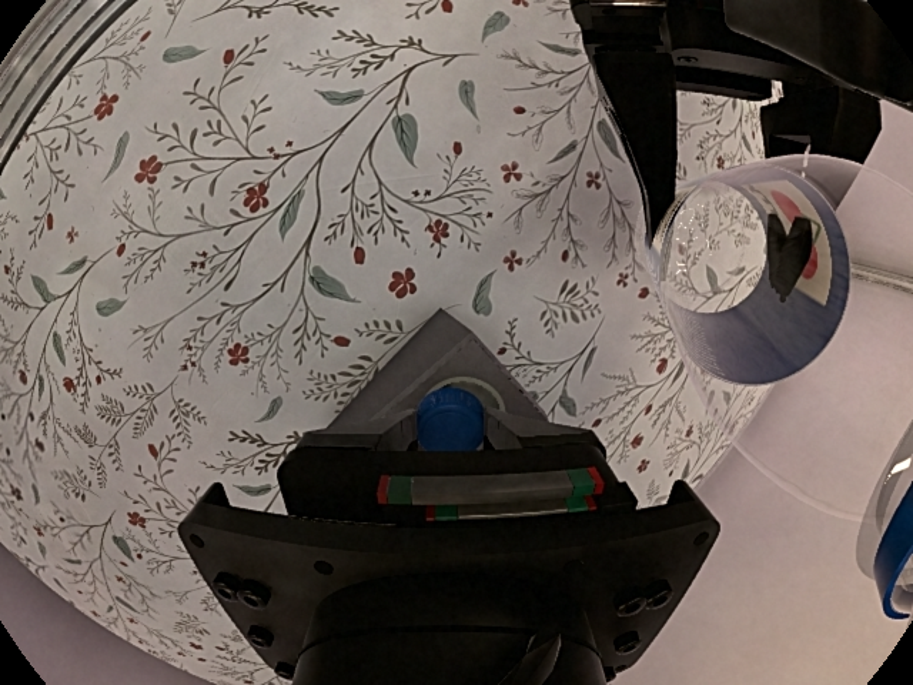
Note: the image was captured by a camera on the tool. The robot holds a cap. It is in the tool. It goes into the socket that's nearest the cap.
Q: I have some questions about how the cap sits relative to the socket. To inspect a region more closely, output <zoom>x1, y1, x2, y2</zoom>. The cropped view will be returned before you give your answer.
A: <zoom>360, 320, 550, 510</zoom>
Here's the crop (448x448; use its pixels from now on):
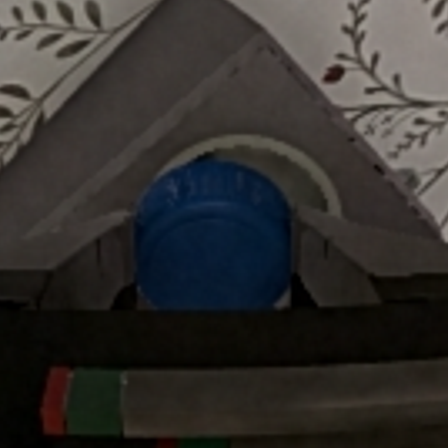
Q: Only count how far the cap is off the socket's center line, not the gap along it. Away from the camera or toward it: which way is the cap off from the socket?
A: toward
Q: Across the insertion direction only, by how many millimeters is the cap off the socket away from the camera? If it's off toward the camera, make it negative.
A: -2 mm
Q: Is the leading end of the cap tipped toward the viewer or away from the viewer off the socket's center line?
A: Toward
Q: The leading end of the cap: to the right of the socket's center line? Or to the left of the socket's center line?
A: Left
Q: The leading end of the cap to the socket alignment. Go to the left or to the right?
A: Right
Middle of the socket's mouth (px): (241, 229)
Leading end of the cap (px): (213, 228)
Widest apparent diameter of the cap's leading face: 161 px
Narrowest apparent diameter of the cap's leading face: 129 px
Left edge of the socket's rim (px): (151, 227)
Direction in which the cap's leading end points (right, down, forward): [0.00, -0.42, 0.91]
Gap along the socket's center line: 4 mm
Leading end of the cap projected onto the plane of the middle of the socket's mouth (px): (214, 219)
